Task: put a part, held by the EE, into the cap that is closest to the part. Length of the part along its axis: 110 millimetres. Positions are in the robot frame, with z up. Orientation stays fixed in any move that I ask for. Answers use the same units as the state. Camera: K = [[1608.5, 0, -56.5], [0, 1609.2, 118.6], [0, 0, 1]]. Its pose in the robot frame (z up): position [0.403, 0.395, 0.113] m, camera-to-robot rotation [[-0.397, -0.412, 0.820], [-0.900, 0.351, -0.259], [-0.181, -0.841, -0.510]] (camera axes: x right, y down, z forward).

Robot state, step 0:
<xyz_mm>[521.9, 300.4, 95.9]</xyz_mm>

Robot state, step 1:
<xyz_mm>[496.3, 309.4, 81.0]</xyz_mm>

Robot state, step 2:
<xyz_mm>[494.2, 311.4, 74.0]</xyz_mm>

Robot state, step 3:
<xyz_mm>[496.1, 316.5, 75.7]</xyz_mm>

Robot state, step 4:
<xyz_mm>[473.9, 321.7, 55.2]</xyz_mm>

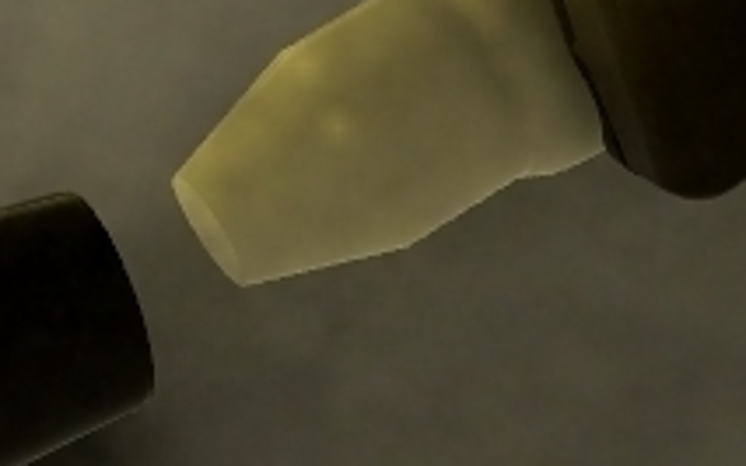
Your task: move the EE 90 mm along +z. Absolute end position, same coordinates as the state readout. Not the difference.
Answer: [473.9, 321.7, 145.2]

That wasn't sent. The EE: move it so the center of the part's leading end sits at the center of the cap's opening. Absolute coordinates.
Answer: [478.5, 327.7, 49.8]
